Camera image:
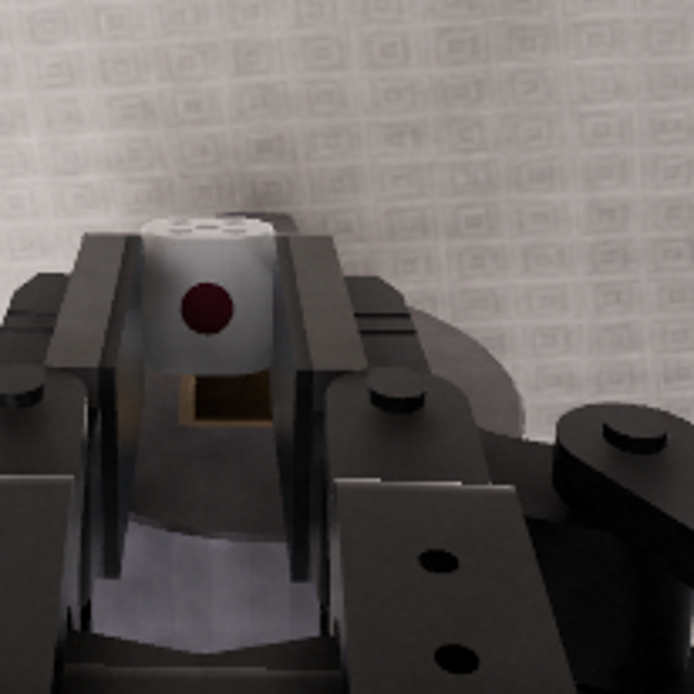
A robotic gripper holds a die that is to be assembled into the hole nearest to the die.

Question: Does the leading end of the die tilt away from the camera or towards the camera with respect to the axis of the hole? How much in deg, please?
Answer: towards, 12°

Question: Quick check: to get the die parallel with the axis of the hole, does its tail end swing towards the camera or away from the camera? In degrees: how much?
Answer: towards, 12°

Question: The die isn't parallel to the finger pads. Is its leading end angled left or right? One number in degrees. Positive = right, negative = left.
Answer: 0

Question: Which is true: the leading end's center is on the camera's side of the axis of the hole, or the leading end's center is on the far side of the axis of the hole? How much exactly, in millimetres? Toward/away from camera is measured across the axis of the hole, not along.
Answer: camera's side, 8.4 mm

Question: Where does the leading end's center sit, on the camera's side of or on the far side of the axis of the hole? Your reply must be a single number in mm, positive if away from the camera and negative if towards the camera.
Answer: -8.4

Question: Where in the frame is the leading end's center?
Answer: x=208, y=359

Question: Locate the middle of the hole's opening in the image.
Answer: x=262, y=385

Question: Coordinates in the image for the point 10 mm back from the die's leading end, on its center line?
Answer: x=207, y=279

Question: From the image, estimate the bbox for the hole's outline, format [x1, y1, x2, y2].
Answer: [188, 352, 340, 422]

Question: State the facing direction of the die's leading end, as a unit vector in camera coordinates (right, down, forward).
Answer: [0.01, 1.00, 0.08]

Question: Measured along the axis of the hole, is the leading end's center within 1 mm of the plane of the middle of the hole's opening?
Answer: no

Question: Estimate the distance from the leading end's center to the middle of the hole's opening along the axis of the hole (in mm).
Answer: 8.1 mm

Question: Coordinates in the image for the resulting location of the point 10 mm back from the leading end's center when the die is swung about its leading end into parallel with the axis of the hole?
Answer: x=206, y=284

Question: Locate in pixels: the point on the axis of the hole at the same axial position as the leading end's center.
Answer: x=262, y=328

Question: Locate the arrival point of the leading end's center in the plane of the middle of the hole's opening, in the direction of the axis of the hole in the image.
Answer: x=208, y=418

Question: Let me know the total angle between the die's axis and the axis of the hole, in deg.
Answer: 12°
